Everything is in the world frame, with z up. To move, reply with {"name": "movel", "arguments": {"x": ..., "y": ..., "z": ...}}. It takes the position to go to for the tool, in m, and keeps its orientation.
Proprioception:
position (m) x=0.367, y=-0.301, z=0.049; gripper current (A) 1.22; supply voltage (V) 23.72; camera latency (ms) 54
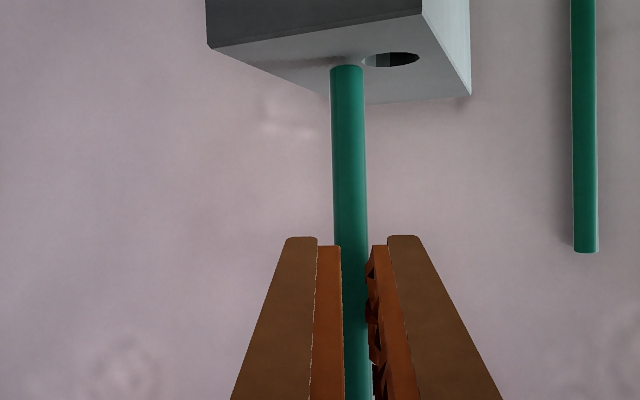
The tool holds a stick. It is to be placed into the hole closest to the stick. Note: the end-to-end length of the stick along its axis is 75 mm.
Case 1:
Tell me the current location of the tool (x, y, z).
x=0.367, y=-0.301, z=0.049
